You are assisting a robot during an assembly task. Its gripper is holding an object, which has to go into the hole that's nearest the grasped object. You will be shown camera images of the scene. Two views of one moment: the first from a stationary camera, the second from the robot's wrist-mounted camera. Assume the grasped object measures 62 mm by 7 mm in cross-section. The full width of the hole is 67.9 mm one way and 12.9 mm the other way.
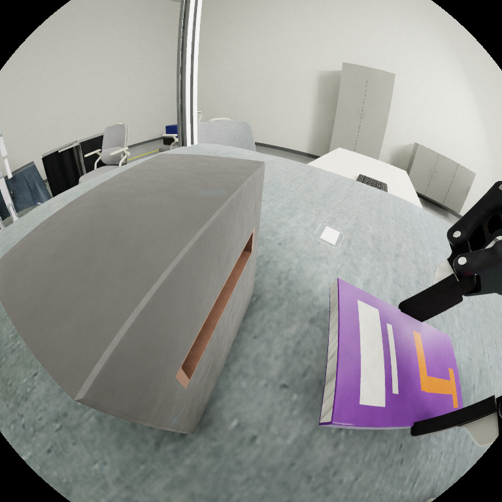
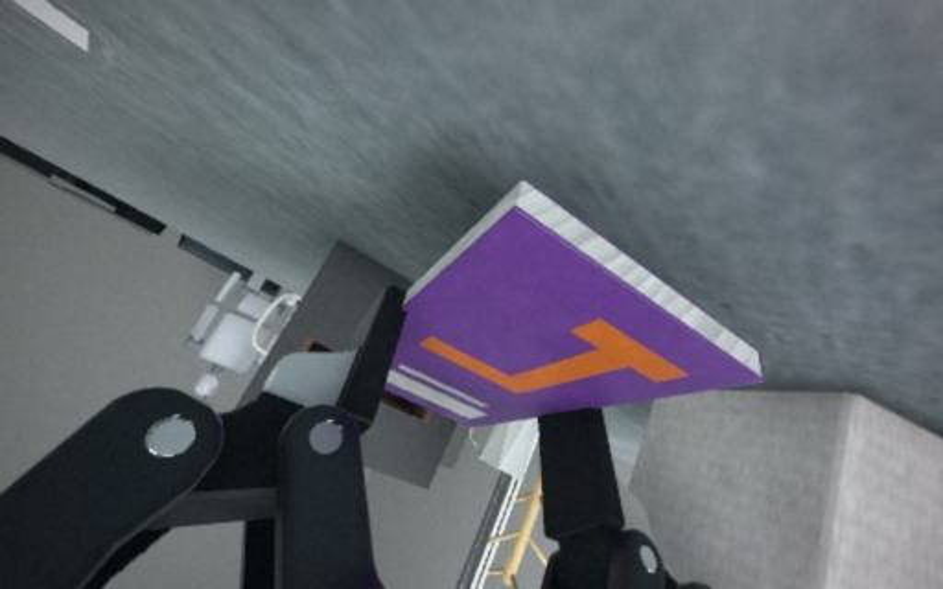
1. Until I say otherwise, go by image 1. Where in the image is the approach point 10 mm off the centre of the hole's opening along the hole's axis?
(251, 301)
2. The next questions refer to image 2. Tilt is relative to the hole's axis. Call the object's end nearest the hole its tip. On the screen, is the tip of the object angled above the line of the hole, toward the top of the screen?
No
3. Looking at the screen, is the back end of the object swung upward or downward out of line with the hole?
upward
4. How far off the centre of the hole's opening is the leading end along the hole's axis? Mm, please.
43 mm
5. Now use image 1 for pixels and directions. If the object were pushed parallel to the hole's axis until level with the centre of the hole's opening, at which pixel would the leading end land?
(221, 312)
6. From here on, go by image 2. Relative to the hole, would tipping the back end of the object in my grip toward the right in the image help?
No
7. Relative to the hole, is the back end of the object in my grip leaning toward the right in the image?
Yes
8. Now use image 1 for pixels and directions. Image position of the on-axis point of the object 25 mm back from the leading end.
(377, 356)
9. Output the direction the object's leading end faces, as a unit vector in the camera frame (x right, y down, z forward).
[-0.90, -0.43, -0.04]
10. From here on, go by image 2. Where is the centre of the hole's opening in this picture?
(371, 383)
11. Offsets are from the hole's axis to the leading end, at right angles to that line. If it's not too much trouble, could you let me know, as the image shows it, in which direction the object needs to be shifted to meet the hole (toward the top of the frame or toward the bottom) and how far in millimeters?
Toward the bottom of the frame, 2 mm
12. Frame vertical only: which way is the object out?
Toward the top
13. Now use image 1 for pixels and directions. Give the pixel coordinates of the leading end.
(333, 341)
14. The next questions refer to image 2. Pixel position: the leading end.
(411, 391)
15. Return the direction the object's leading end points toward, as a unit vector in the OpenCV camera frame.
[-0.51, 0.36, 0.78]
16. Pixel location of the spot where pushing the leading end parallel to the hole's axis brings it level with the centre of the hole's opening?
(386, 378)
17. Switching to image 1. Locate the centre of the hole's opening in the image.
(226, 293)
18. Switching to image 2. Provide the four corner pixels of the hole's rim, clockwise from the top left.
(313, 340), (433, 397), (422, 420), (298, 366)
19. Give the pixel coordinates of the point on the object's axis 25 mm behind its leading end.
(438, 380)
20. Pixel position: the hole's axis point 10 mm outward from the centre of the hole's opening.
(375, 385)
